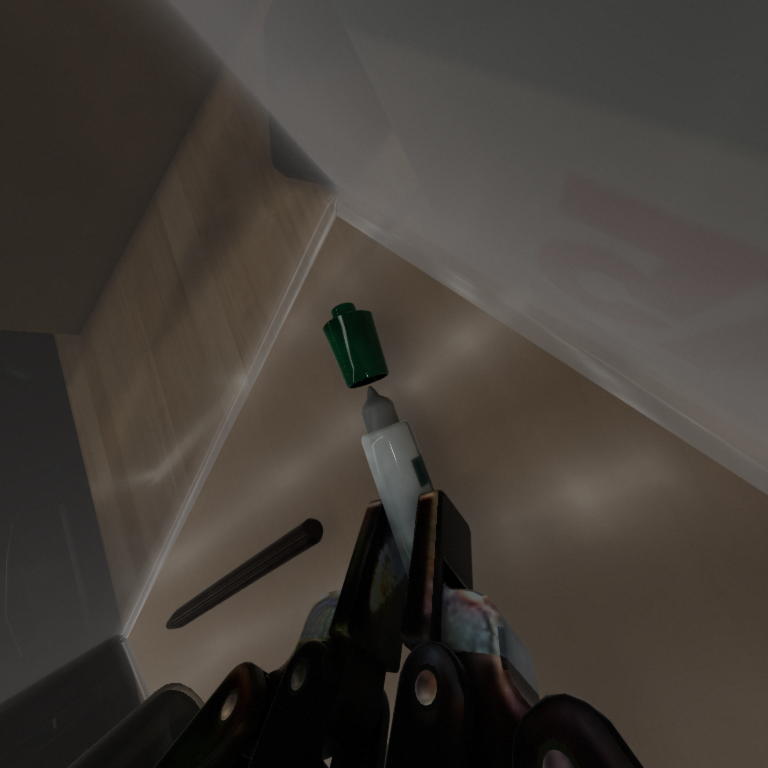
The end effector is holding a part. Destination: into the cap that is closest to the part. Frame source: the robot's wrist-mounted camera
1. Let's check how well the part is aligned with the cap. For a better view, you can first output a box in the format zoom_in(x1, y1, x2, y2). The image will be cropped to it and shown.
zoom_in(280, 350, 440, 510)
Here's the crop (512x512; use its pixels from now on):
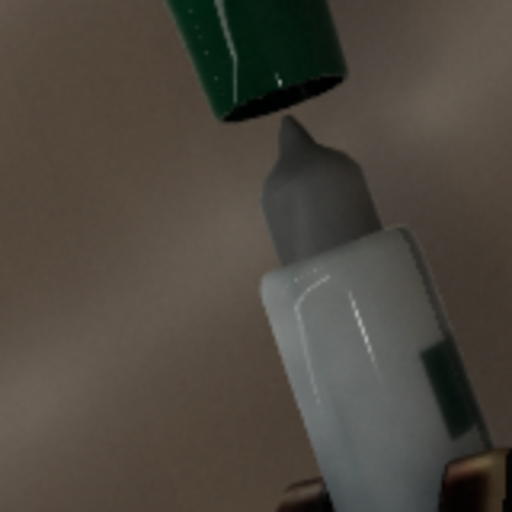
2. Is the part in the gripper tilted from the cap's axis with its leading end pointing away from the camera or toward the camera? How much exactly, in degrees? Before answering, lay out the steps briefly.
Leading end at (285, 115)
30 mm back along its center line: (382, 385)
If it were straight, that would be at (382, 384)
The difference has a component of 0.8 px toward the camera
At about 1.8 px/mm, that's 0.8 / 1.8 = 0.4 mm
Its tail end leans asin(0.4 / 30) = 1° that way, so its leading end points away from the camera
So: away, 1°
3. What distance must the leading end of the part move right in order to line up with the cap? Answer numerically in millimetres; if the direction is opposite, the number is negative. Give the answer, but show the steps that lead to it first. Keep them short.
Leading end at (285, 115), cap at (284, 99)
Gap along the axis ≈ 1.4 mm
Pushed straight in, it lands at (281, 103)
Its miss has a component of 3.9 px left
Scale that way ≈ 9.36 px/mm
Offset = 3.9 / 9.36 = 0.4 mm
So: +0.4
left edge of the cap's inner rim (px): (222, 121)
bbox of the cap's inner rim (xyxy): [222, 74, 344, 122]
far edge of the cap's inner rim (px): (286, 107)
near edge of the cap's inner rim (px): (280, 89)
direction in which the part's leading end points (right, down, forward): [-0.34, -0.93, 0.14]
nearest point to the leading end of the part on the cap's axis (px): (288, 111)
